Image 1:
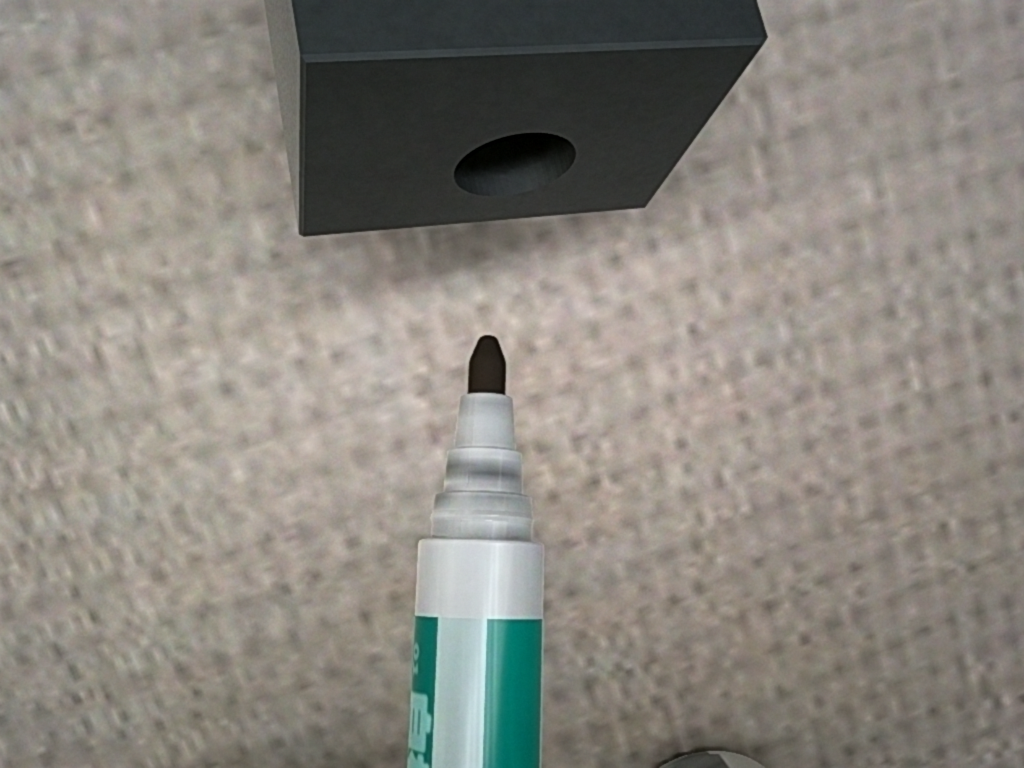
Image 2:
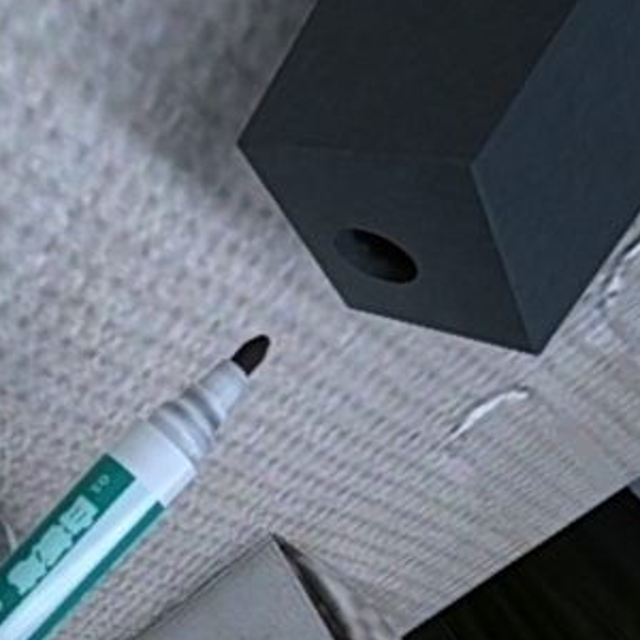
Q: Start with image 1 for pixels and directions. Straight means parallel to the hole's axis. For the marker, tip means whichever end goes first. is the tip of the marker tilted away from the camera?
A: no

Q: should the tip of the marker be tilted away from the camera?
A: yes

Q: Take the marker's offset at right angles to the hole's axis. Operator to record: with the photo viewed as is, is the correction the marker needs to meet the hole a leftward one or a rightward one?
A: Rightward

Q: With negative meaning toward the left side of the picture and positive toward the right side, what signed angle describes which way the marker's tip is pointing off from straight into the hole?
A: +13°

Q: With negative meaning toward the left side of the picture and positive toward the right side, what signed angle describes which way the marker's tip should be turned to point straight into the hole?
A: -13°

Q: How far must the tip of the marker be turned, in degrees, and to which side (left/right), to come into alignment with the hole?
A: 13 degrees, left

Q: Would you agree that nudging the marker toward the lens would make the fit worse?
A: No

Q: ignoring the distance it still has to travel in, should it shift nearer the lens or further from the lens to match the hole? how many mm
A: nearer the lens, 4.0 mm
